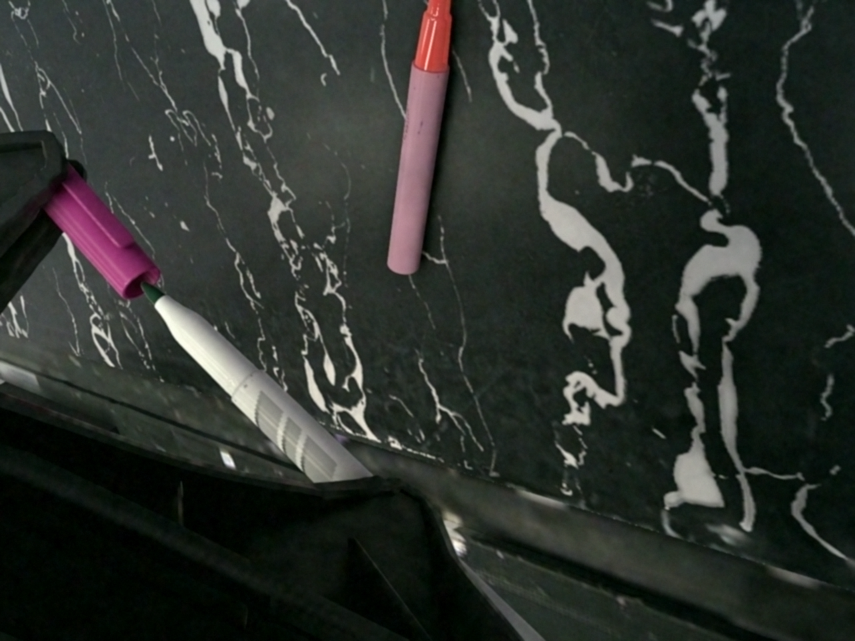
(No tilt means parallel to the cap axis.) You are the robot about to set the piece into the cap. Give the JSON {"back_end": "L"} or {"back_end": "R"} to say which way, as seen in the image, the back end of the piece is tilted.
{"back_end": "R"}
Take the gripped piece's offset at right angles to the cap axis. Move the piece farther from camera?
Yes
